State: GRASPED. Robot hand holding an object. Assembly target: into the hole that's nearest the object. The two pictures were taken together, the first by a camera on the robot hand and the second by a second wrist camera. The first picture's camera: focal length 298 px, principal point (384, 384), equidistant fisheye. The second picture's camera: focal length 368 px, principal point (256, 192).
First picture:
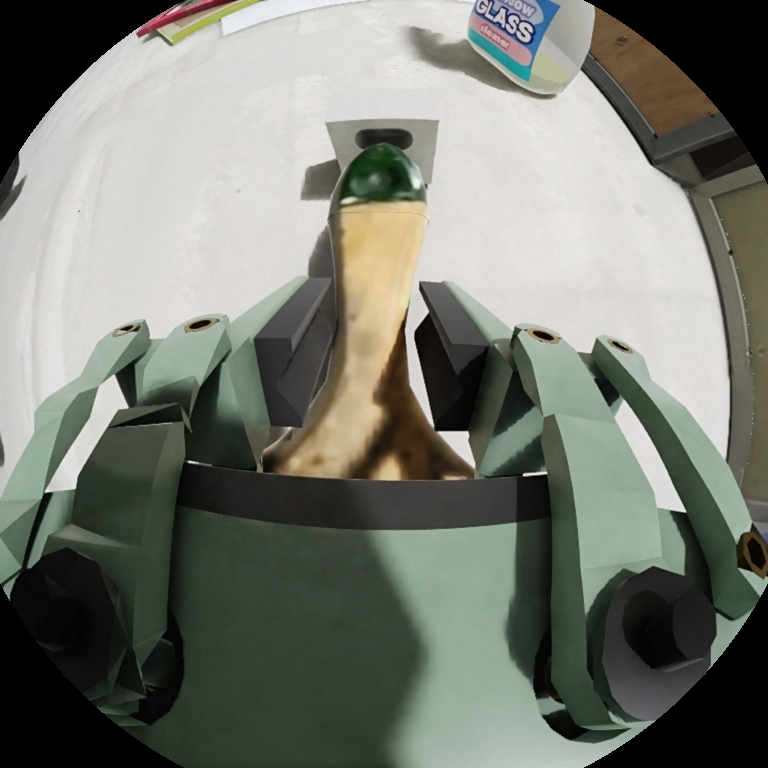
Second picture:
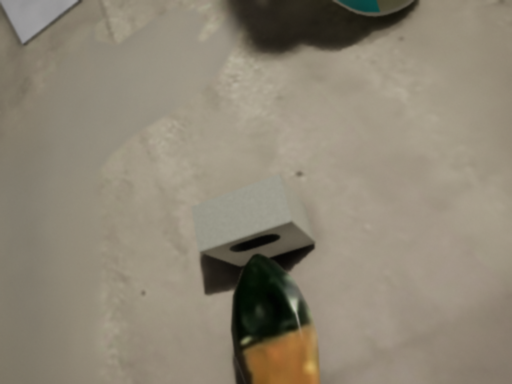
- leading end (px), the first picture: (383, 145)
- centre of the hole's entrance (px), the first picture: (383, 139)
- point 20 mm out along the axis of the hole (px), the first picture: (381, 171)
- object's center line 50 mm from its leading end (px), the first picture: (376, 242)
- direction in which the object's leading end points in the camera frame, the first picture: [0.05, -1.00, -0.01]
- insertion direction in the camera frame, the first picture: [0.05, -1.00, -0.02]
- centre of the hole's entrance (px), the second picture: (254, 243)
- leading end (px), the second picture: (256, 255)
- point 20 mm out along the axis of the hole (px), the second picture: (263, 284)
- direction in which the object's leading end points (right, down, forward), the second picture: [-0.20, -0.89, 0.42]
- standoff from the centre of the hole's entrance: 7 mm
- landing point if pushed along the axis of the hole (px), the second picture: (253, 242)
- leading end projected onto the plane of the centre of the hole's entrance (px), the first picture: (384, 135)

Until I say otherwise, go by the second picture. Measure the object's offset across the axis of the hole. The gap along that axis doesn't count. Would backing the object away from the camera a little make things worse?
No

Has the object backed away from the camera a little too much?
No
